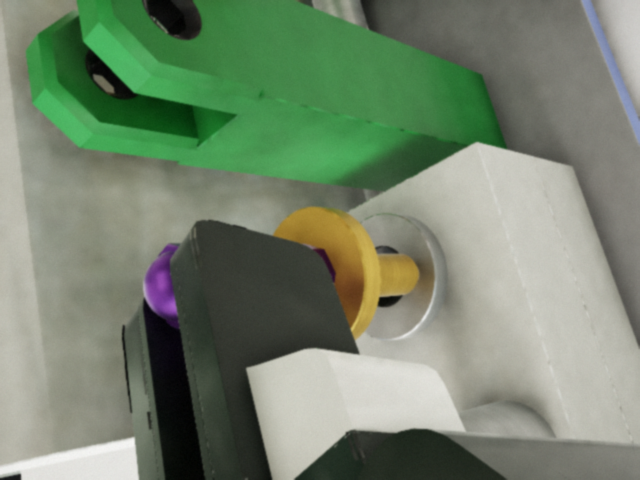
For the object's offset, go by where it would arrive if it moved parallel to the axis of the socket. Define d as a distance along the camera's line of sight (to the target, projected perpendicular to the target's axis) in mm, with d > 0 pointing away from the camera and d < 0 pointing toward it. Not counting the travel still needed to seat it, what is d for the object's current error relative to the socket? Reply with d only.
-7
